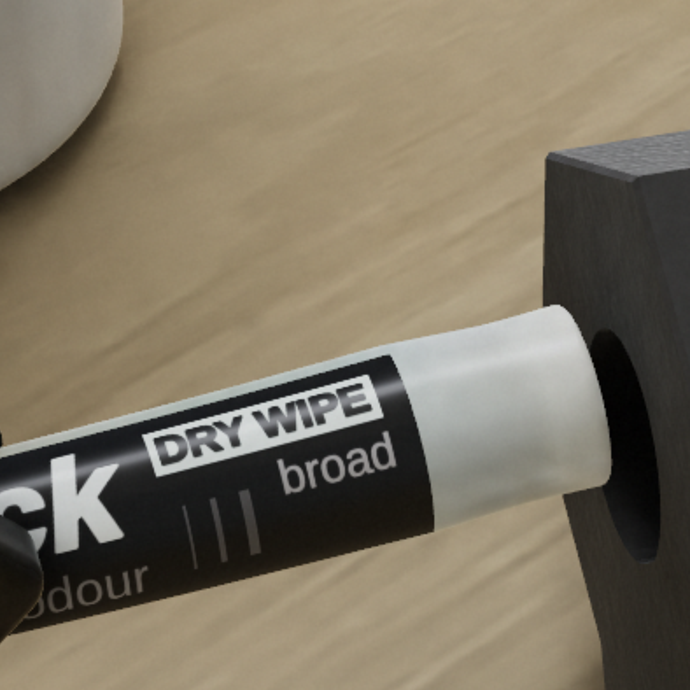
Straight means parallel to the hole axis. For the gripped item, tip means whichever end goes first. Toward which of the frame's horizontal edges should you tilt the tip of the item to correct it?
Toward the bottom edge
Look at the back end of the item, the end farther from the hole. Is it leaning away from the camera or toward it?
Away
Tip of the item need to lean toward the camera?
No
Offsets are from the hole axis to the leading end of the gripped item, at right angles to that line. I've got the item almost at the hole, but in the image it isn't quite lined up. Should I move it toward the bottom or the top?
bottom
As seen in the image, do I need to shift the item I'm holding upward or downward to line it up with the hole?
downward
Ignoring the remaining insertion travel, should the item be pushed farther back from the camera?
Yes.
